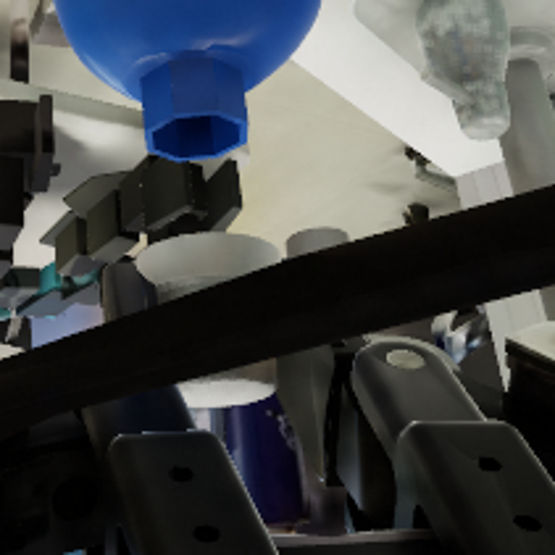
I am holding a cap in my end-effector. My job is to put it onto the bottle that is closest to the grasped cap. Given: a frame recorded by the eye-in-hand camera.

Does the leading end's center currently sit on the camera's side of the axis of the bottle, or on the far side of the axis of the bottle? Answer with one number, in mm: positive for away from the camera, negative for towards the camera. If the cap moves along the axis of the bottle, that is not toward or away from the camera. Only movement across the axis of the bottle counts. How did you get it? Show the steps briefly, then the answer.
Leading end at x=207, y=257, bottle at x=196, y=137
Gap along the axis ≈ 22.3 mm
Pushed straight on, it lands at x=195, y=143
Its miss has a component of 5.8 px away from the camera
Scale that way ≈ 2.52 px/mm
Offset = 5.8 / 2.52 = 2.3 mm
Final answer: 2.3
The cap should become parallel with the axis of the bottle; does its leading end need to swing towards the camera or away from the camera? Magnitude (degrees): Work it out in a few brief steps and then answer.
If it were straight, the cap would be seen about 70° from end-on
It's seen about 70° from end-on
Its rear end leans 70 - 70 = 0°
Final answer: 0°
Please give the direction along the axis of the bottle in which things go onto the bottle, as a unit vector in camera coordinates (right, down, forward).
[-0.05, -0.88, 0.47]
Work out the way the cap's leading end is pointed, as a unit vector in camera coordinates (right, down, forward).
[-0.04, -0.88, 0.47]
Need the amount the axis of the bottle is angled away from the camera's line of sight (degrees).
62°
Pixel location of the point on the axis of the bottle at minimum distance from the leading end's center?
x=208, y=252
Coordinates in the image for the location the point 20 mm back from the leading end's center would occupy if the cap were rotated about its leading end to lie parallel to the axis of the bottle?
x=219, y=373
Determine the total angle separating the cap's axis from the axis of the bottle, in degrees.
1°
